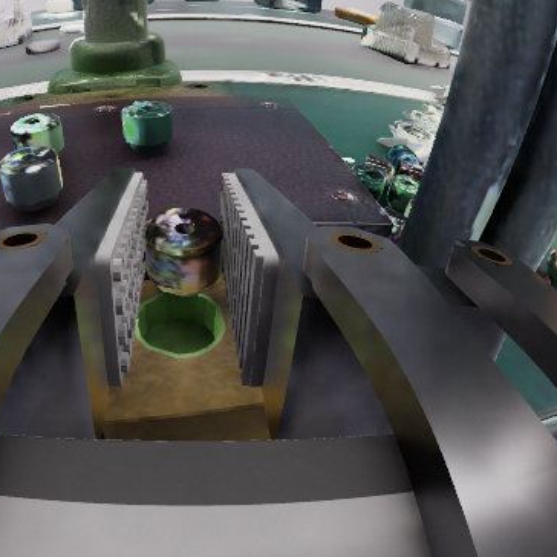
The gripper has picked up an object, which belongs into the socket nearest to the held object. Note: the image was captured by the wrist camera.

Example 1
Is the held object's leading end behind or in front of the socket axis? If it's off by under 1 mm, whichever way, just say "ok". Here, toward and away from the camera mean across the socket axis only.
Behind

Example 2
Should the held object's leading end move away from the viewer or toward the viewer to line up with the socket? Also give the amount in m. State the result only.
Toward, 0.0105 m

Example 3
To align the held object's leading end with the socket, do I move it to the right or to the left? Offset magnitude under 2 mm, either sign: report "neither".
neither

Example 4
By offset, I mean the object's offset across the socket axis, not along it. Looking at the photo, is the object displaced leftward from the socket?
No

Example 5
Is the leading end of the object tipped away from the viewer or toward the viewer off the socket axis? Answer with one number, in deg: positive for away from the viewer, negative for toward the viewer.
1
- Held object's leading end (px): [183, 280]
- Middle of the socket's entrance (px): [179, 321]
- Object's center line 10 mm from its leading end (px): [184, 250]
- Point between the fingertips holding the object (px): [184, 217]
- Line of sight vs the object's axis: 47 degrees
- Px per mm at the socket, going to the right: 4.0
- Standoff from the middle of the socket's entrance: 0.0042 m
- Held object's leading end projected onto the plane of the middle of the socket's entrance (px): [183, 291]
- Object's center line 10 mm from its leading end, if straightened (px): [184, 249]
